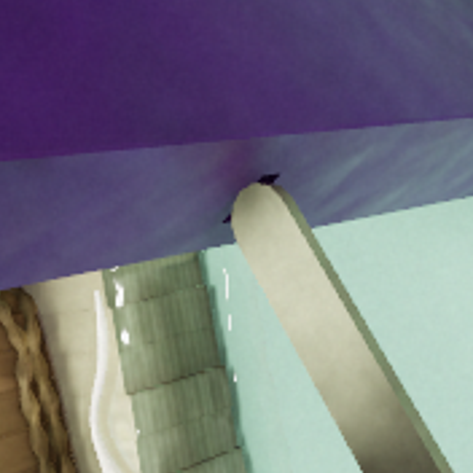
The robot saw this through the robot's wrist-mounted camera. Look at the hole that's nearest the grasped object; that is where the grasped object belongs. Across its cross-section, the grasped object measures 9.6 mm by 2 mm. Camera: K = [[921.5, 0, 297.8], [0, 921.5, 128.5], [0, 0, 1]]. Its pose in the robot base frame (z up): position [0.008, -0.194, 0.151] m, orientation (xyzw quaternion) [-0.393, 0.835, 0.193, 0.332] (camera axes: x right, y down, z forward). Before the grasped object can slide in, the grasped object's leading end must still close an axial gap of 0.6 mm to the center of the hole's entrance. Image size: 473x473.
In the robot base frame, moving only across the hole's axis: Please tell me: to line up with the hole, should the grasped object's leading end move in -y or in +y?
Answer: +y
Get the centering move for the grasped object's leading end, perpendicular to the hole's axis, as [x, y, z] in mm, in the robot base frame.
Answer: [0.0, 3.6, -3.5]
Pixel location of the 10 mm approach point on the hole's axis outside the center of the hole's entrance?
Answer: (286, 263)
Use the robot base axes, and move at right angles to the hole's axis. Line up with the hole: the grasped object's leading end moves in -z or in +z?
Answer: -z
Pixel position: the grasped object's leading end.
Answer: (246, 189)
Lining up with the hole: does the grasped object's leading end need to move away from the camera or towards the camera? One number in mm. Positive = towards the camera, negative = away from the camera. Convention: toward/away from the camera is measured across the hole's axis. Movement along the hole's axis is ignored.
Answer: -5
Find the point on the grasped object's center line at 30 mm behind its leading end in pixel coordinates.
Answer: (368, 404)
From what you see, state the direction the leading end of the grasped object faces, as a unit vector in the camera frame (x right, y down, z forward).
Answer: [-0.48, -0.78, 0.40]
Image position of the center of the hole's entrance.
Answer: (250, 198)
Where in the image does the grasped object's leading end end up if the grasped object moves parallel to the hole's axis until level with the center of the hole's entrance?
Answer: (244, 185)
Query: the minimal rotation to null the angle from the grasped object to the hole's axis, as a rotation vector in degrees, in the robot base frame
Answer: [0, 1, 0]
